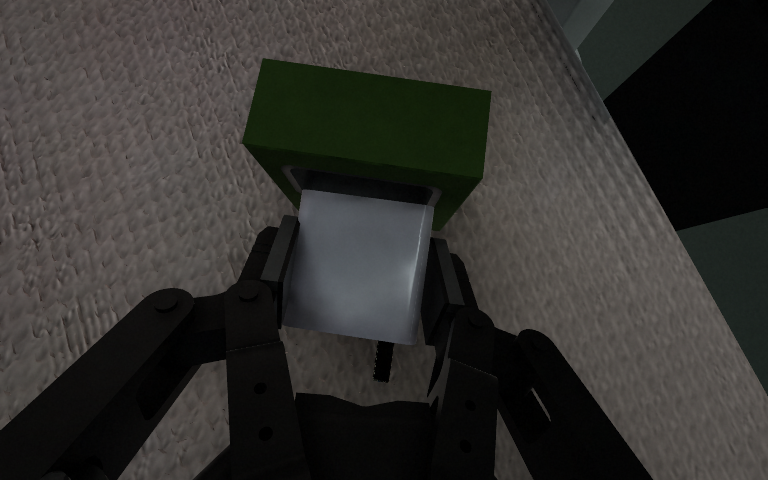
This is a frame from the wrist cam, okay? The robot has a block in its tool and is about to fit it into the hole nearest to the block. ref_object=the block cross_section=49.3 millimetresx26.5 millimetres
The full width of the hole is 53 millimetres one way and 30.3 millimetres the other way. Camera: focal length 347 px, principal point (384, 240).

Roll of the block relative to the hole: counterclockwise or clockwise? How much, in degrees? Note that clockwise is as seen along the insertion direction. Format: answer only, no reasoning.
counterclockwise, 2°

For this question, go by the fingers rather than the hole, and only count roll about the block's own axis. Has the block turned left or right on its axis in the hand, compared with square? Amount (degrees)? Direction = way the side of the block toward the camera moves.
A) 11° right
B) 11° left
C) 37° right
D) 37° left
B

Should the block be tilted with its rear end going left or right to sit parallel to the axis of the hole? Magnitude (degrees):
left, 1°

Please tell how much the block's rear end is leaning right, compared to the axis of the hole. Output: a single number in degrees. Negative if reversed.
1

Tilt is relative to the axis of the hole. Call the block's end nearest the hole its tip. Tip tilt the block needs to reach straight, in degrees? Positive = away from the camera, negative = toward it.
+8°

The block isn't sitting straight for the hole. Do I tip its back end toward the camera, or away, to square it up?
Toward

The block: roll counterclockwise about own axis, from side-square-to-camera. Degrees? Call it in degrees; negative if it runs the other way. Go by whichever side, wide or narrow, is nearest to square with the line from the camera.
6
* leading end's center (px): (369, 203)
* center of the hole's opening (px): (362, 191)
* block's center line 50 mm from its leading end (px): (351, 329)
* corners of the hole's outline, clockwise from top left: (286, 166), (434, 188), (423, 211), (304, 194)
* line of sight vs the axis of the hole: 72°
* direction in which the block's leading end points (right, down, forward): [0.14, -0.99, 0.05]
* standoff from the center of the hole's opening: 4.2 mm
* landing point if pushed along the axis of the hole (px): (371, 193)
